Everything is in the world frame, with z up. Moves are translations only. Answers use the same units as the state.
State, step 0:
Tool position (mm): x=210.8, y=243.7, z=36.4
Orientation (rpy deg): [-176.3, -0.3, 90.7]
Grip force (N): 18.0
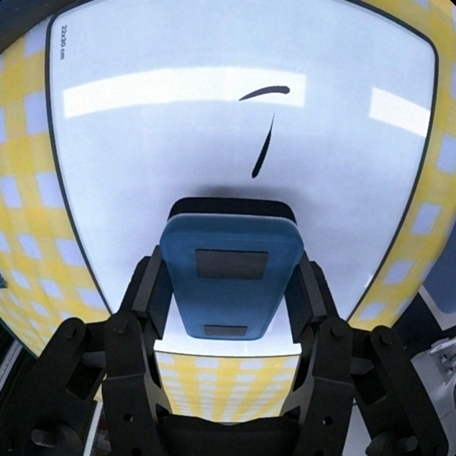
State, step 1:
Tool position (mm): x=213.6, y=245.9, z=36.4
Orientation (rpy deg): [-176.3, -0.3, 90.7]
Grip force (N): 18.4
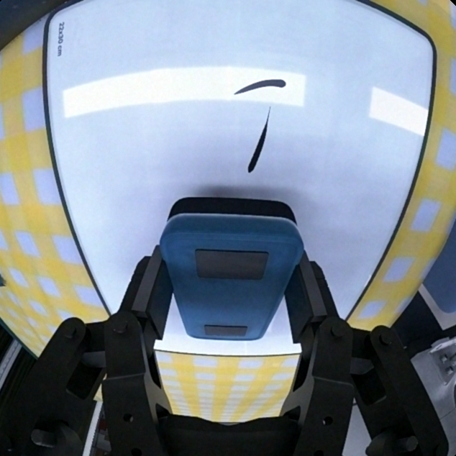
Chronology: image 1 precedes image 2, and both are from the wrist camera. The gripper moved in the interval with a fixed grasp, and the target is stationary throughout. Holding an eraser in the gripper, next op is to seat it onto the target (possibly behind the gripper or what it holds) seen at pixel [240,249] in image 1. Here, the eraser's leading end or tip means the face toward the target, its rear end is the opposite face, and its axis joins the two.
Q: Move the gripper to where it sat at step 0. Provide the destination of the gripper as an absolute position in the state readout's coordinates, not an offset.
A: x=210.8, y=243.7, z=36.4
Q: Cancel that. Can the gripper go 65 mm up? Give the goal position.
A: x=213.6, y=245.9, z=101.4
